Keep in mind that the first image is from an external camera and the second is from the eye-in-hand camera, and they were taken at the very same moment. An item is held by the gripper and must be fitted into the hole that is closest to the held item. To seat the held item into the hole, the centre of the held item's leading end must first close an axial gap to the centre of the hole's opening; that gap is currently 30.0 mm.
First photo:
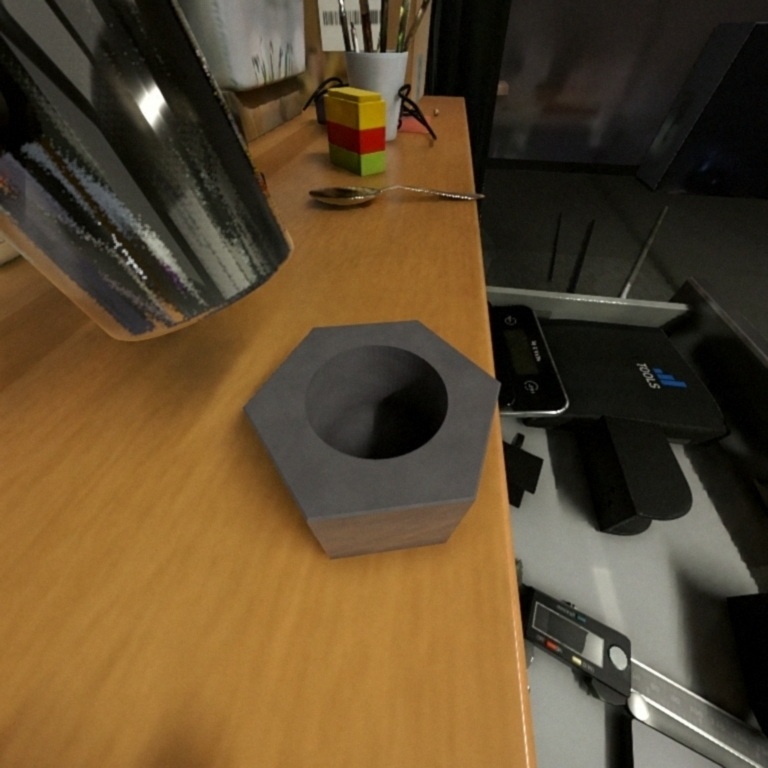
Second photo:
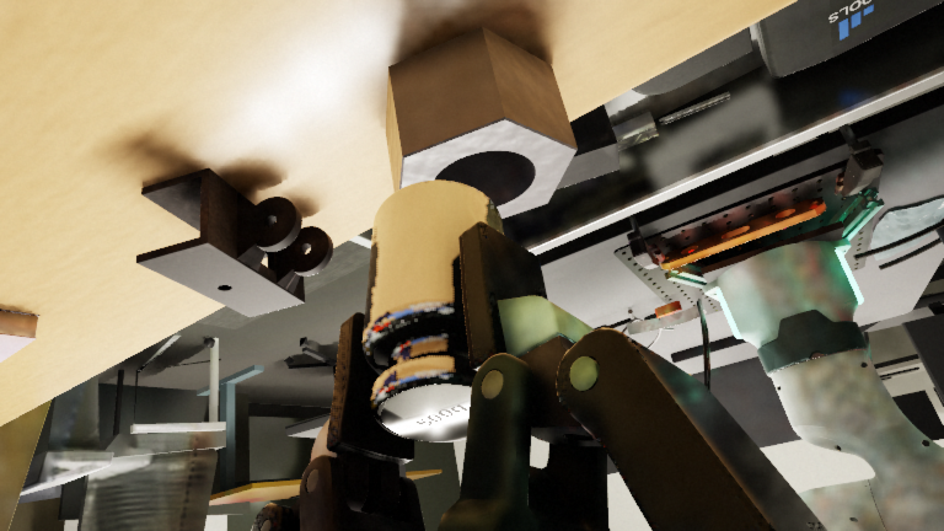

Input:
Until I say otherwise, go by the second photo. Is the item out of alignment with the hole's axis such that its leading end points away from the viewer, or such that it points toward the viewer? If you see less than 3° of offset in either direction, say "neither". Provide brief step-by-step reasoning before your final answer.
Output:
If it were straight, the item would be seen about 62° from end-on
It's seen about 44° from end-on
Its tail end leans 62 - 44 = 18° toward the viewer, so its leading end points away from the viewer
Answer: Away
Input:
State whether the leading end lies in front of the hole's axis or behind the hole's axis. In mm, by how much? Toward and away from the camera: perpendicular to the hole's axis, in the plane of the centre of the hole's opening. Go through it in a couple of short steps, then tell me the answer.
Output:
The second photo: leading end at [438, 227], hole at [483, 183]
The first photo: leading end at [210, 285], hole at [376, 393]
Let g be the gap along the axis, d the offset away from the second photo's camera, and s the offset to the right in the second photo
s ≈ -17.4 mm
In the second photo it looks 9.7 mm out along the axis: 0.85 g + 0.53 d + 0.03 s = 9.7
In the first photo it looks 22.2 mm out along the axis: 0.62 g - 0.5 d + 0.61 s = 22.2
Solving: g = 29.9 mm, d = -28.6 mm
Answer: 28.6 mm in front
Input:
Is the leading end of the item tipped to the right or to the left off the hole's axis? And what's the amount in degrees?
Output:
5° right
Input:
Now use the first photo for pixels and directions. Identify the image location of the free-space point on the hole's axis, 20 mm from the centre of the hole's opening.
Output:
[375, 337]
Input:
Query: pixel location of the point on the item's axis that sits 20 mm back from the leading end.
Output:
[126, 170]
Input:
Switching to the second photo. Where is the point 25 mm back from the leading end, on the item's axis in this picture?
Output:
[439, 294]
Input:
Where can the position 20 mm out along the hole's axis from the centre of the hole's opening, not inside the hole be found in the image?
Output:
[494, 231]
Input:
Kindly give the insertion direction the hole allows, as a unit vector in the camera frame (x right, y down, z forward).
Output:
[-0.18, -0.90, 0.41]
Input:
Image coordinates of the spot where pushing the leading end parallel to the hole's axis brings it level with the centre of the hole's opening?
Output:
[423, 145]
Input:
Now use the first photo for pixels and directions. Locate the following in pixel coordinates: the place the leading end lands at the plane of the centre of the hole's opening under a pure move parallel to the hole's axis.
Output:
[256, 382]
